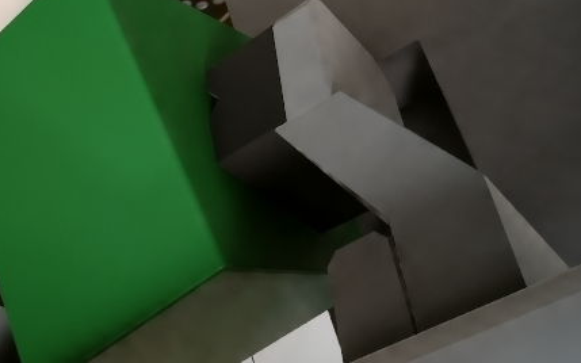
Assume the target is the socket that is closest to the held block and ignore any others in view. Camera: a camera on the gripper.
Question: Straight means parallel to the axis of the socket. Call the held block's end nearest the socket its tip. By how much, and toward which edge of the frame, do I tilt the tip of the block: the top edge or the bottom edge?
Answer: 2.0° toward the bottom edge
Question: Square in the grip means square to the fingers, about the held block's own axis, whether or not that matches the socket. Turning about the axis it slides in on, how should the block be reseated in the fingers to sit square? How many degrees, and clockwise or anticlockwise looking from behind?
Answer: 5.7 degrees clockwise
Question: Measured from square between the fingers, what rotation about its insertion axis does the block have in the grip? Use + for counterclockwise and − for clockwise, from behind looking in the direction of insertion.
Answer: 5.7°
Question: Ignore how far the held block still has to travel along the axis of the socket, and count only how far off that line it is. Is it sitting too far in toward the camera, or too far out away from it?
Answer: Too far out away from it
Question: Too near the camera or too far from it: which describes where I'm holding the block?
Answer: Too far from it.
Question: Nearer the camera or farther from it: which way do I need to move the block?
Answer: Nearer the camera.
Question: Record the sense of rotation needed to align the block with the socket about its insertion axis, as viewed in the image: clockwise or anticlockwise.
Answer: clockwise
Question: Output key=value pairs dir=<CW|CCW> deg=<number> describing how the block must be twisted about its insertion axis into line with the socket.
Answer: dir=CW deg=6.9
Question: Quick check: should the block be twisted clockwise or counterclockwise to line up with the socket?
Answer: clockwise
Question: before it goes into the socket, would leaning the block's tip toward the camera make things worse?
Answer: no
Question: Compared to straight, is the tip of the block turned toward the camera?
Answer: No
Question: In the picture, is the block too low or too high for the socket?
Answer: It's too low in the picture.
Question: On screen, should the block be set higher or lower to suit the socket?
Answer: higher
